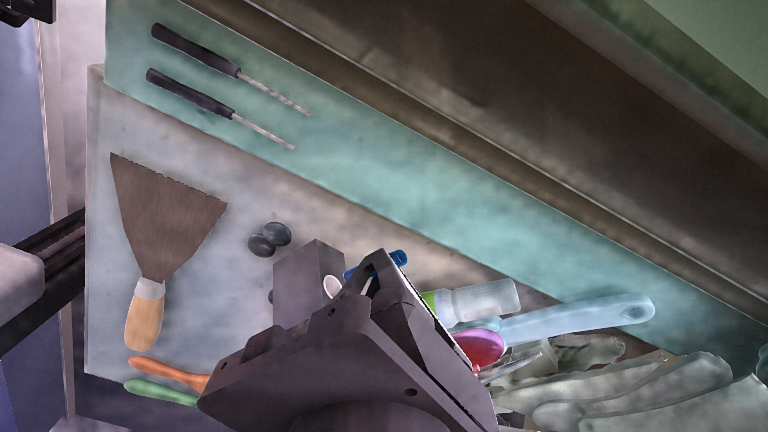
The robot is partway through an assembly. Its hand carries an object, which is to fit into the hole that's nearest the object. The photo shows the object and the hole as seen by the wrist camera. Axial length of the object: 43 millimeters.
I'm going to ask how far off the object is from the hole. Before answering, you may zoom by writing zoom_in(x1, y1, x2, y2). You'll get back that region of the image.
zoom_in(290, 230, 390, 330)
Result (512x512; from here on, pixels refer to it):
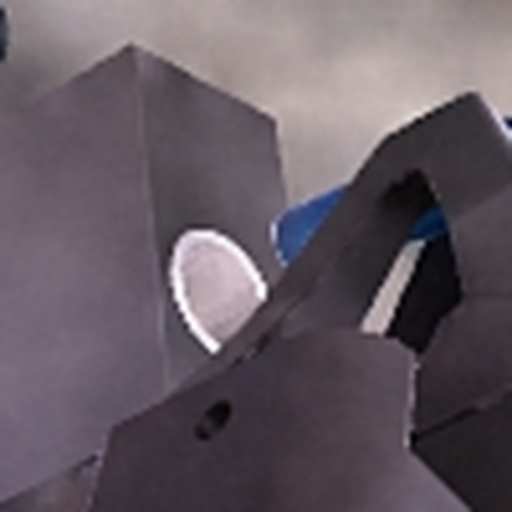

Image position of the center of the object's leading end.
[298, 245]

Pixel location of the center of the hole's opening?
[223, 295]

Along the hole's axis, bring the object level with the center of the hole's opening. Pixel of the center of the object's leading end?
[214, 289]

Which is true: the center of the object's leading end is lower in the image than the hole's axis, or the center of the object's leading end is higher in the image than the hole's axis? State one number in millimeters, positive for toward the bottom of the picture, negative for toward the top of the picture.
-1

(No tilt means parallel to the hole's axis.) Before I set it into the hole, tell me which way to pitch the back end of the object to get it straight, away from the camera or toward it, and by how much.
Away from the camera by 8°

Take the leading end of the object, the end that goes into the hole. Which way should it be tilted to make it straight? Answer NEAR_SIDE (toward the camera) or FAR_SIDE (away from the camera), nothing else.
NEAR_SIDE
